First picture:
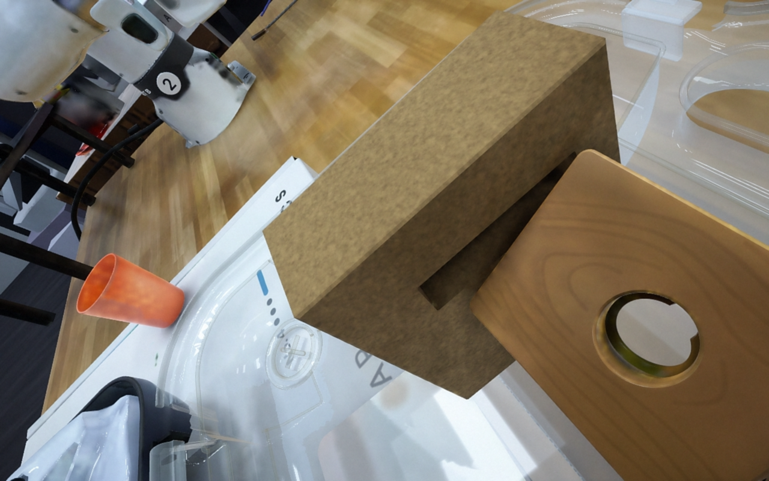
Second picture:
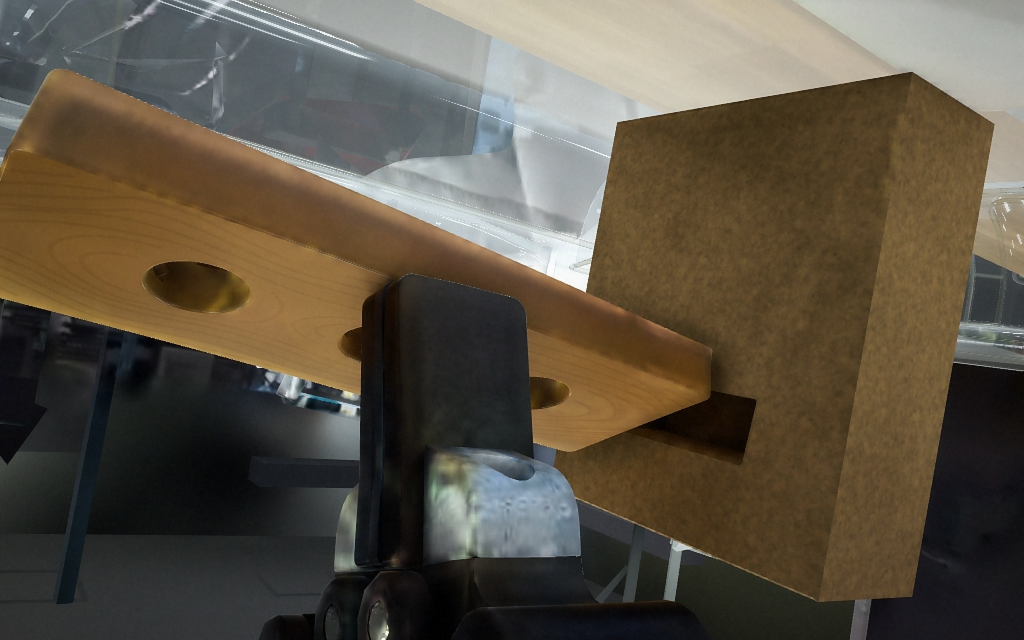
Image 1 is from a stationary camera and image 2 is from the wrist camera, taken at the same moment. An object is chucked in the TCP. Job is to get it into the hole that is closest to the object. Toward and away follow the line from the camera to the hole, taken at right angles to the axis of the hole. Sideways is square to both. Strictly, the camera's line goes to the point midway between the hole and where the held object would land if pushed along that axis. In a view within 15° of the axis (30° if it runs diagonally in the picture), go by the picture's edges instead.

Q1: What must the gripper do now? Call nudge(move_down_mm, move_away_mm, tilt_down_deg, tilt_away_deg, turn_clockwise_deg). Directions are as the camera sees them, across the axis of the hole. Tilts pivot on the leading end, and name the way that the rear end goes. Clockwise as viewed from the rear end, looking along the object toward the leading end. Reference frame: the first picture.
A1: nudge(3.2, -0.8, 1, -9, 28)

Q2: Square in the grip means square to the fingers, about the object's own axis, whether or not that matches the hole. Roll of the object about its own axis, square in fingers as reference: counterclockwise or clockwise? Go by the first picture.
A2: counterclockwise
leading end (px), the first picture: (523, 235)
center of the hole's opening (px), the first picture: (501, 236)
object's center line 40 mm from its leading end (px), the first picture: (722, 395)
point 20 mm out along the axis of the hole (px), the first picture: (571, 300)
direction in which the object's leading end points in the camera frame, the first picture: [-0.54, -0.61, 0.59]
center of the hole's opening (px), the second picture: (664, 411)
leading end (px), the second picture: (642, 406)
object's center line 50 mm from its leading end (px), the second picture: (432, 332)
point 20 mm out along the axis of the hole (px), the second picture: (589, 401)
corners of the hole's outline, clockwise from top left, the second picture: (600, 367), (756, 399), (744, 467), (590, 421)
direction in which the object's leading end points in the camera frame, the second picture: [0.80, 0.31, 0.52]
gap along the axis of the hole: 3.1 mm
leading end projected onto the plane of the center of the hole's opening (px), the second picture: (653, 407)
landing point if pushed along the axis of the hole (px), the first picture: (513, 227)

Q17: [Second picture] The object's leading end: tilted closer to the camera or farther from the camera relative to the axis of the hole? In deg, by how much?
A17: closer, 2°

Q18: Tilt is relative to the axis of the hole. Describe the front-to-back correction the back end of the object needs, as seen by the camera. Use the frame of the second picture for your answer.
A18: Leaning toward the camera
